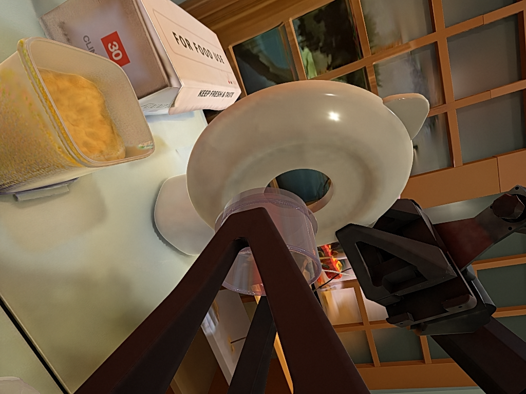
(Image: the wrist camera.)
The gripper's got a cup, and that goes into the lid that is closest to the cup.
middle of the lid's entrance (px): [299, 202]
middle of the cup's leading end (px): [265, 217]
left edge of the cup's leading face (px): [224, 221]
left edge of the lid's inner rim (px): [227, 212]
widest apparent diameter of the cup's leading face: 85 px
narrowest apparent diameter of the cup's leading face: 53 px
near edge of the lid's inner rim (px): [295, 142]
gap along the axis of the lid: 28 mm
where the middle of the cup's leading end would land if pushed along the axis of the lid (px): [262, 177]

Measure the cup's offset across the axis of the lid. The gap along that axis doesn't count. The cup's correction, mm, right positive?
19 mm

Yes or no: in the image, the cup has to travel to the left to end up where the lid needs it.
No

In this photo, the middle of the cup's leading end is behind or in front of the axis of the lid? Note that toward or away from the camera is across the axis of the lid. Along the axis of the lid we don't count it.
in front

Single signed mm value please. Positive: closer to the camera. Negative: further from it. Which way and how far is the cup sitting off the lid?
26
